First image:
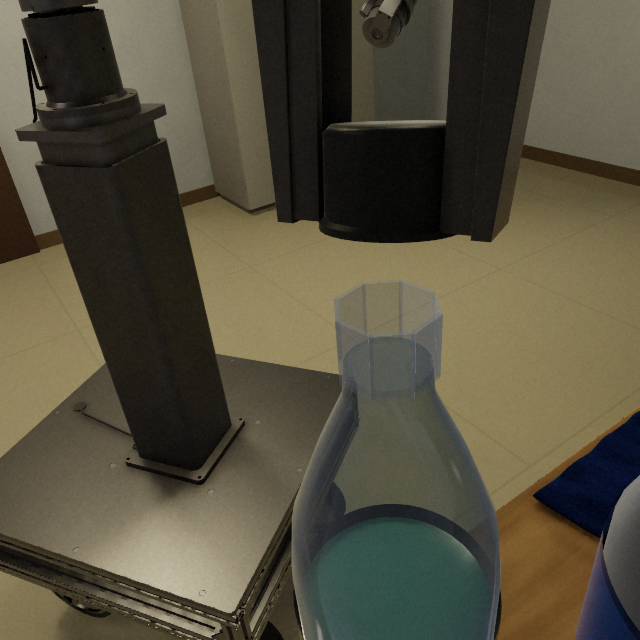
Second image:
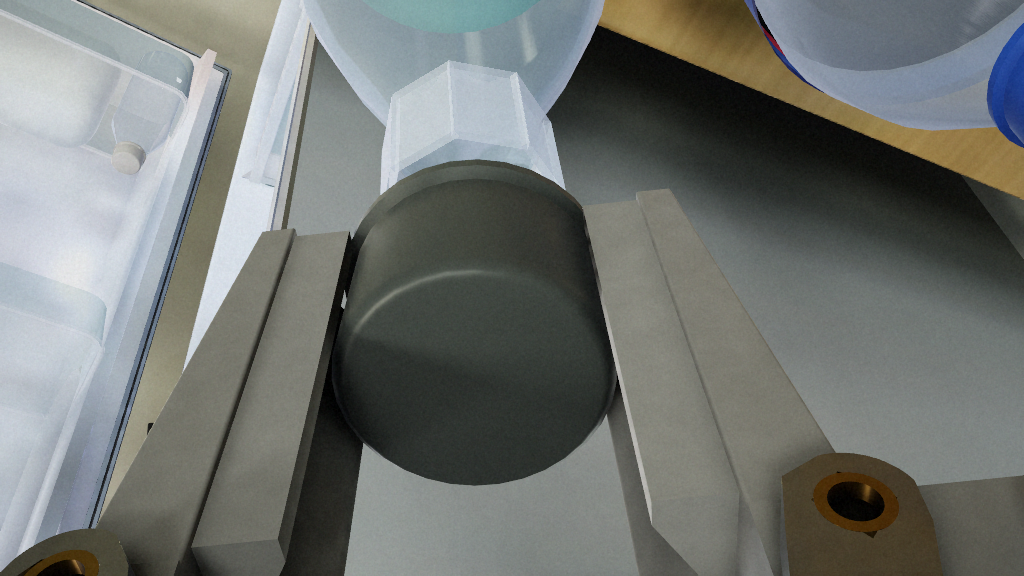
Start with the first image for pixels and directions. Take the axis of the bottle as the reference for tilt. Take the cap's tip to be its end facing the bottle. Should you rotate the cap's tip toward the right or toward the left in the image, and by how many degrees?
Toward the right, 3°

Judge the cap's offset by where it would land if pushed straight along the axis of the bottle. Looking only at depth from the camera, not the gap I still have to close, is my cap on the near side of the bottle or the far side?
It's on the far side.

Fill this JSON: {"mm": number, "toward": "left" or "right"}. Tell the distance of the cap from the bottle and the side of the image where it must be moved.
{"mm": 1.6, "toward": "left"}

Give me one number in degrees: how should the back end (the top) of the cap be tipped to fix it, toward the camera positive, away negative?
+12°

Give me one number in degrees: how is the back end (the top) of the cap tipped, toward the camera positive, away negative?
-12°

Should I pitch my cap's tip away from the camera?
Yes.
